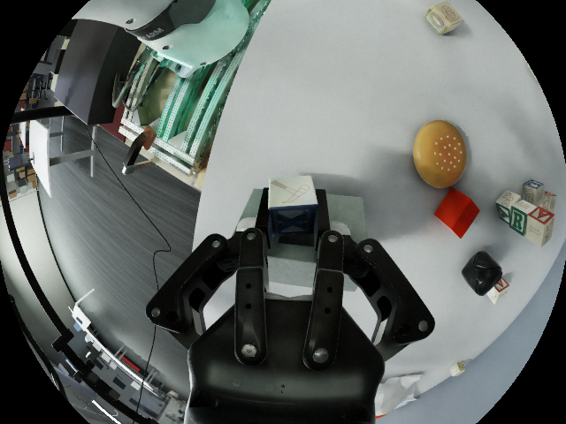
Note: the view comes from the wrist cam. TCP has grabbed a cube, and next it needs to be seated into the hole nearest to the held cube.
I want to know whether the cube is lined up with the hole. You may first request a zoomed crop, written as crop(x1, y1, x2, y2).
crop(250, 180, 350, 280)
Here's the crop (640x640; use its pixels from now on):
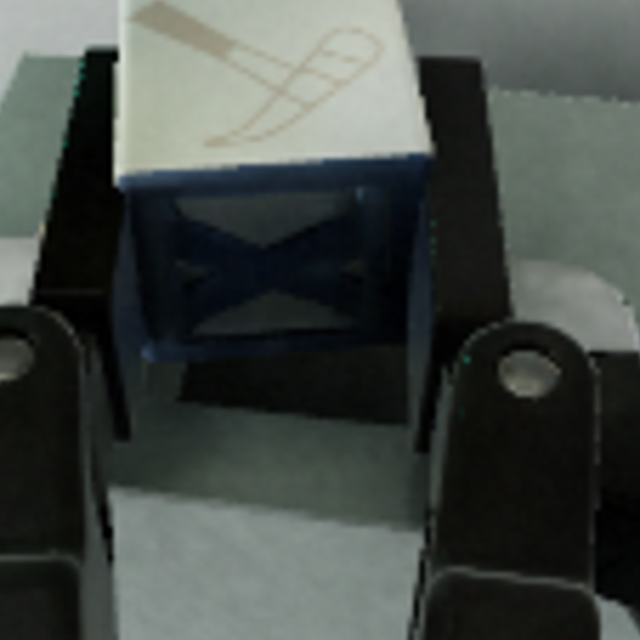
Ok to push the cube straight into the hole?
Not yet. Turn the cube 13 degrees clockwise, as seen from its tail end. Shift the cube 3.9 mm right and 5.3 mm to the near side. Then push it straight in.
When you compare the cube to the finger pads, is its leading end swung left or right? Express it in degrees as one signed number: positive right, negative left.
+1
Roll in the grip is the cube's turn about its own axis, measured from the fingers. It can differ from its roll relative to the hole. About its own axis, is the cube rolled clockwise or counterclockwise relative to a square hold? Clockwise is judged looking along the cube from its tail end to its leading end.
Counterclockwise
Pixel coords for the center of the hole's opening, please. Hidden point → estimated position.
[306, 299]
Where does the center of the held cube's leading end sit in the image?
[271, 254]
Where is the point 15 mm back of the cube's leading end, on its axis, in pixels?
[269, 162]
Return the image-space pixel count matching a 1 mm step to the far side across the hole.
6.7
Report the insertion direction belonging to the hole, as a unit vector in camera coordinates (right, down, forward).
[0.06, 0.70, 0.71]
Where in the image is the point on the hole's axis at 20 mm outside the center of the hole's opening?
[305, 174]
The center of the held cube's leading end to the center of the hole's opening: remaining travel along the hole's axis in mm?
1.9 mm
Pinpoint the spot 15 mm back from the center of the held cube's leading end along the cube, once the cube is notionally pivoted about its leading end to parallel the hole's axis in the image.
[267, 161]
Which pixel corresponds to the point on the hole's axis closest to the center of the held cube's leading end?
[306, 289]
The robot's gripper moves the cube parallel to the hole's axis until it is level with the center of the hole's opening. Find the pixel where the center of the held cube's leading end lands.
[272, 265]
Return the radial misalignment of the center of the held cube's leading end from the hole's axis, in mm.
6.6
